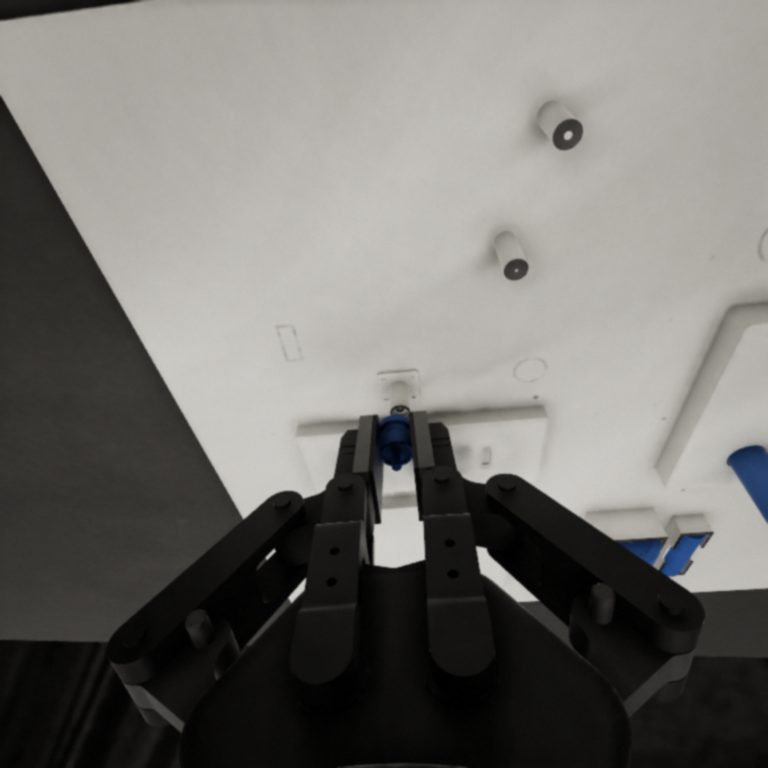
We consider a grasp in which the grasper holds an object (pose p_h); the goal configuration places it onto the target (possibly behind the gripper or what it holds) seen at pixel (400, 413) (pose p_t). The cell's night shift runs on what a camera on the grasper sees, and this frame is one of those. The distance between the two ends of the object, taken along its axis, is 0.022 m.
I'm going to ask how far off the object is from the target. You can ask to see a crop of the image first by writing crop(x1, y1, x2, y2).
crop(320, 360, 440, 480)
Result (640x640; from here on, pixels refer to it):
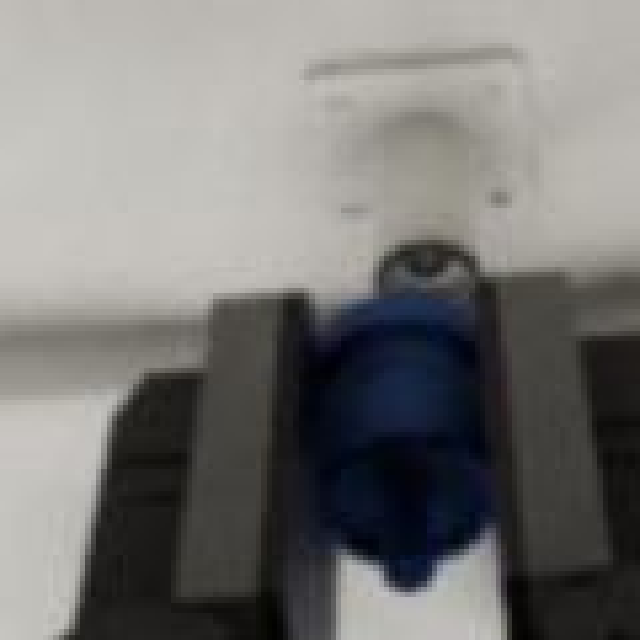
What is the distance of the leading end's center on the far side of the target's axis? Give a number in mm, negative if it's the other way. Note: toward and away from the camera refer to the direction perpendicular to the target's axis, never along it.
-3.0
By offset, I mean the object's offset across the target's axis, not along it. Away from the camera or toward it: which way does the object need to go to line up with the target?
away
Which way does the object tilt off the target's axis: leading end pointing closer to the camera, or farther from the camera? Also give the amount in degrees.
farther, 9 degrees
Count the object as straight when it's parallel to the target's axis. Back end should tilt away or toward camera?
away
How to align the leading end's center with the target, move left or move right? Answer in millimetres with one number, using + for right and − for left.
+2.2
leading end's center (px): (402, 363)
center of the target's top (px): (428, 283)
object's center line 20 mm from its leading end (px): (410, 554)
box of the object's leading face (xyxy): [306, 288, 498, 436]
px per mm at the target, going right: 12.8
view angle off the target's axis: 47 degrees
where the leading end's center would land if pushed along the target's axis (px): (398, 258)
